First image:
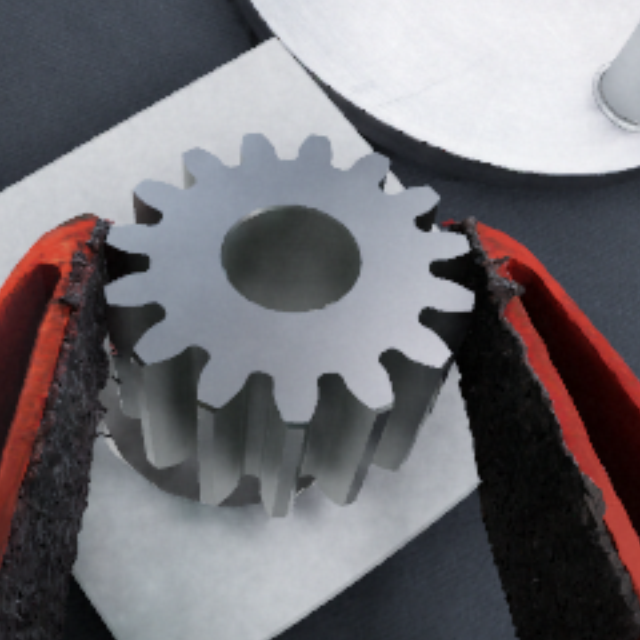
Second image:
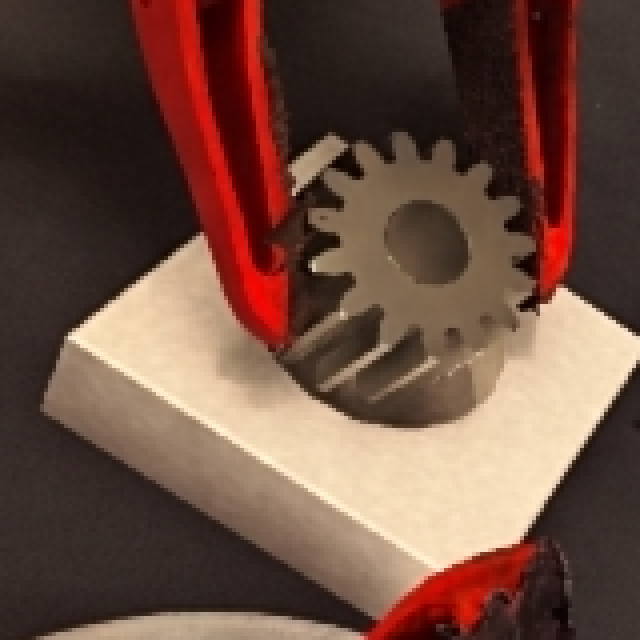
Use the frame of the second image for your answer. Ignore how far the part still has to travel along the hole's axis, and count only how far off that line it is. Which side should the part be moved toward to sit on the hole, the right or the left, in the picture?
right
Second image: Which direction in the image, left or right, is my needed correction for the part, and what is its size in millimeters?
Right, 7.3 mm
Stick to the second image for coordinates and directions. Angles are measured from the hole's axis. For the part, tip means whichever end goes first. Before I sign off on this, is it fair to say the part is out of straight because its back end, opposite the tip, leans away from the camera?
No
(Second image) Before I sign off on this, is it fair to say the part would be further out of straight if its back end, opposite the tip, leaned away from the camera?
No
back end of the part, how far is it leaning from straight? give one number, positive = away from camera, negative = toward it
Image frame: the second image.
-15.1°
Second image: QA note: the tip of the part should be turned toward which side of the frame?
Right
